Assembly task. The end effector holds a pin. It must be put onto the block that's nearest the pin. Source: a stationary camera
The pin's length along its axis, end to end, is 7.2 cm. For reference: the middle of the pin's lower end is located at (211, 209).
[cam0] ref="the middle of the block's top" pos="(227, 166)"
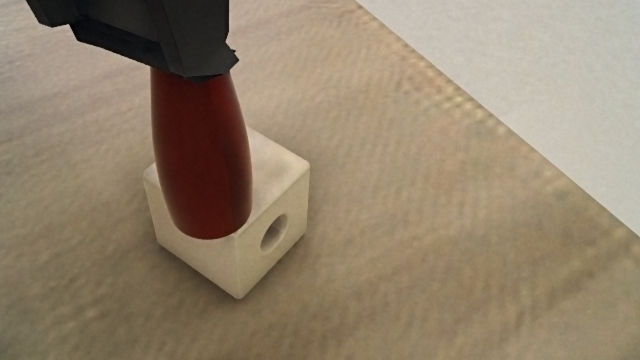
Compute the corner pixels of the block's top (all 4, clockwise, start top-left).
(139, 171), (221, 107), (312, 161), (234, 235)
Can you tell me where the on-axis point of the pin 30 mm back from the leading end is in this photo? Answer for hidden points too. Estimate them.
(195, 105)
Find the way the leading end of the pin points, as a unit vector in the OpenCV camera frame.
[-0.02, 0.68, 0.73]
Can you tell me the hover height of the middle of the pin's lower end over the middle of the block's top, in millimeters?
2.2 mm
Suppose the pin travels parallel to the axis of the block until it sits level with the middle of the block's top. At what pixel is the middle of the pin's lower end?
(212, 215)
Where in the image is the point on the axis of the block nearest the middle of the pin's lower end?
(227, 159)
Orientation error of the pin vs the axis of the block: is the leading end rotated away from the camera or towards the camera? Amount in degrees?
Towards, 2°
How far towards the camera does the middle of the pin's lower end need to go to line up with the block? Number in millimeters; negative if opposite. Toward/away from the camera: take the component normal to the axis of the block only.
-14.6
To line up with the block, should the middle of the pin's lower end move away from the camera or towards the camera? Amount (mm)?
Away, 14.6 mm
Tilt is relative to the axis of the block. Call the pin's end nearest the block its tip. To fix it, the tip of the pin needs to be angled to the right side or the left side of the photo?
It needs to be angled to the left side.
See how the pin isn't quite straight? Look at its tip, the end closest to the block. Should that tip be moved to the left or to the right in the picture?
Left
